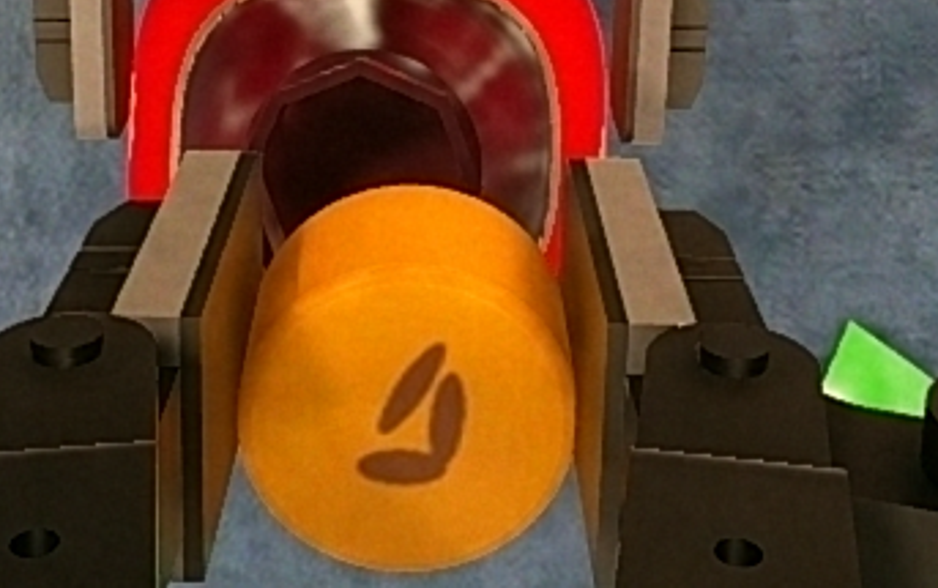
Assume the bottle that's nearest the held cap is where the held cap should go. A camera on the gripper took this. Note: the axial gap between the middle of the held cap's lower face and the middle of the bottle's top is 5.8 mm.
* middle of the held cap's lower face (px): (409, 329)
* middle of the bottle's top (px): (358, 185)
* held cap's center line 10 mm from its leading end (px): (408, 382)
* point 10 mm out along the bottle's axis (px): (355, 197)
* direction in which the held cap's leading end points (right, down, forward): [-0.03, -0.24, 0.97]
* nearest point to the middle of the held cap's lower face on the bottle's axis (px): (356, 192)
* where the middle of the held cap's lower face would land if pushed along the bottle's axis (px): (409, 318)
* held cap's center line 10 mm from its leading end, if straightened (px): (410, 350)

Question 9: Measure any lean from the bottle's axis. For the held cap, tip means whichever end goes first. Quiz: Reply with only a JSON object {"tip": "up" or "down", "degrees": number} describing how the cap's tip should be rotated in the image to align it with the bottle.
{"tip": "down", "degrees": 16.9}

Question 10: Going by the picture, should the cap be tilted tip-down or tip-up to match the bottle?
tip-down

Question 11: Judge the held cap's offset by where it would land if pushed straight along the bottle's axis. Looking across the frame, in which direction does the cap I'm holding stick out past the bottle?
To the right.

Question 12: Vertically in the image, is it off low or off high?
Low
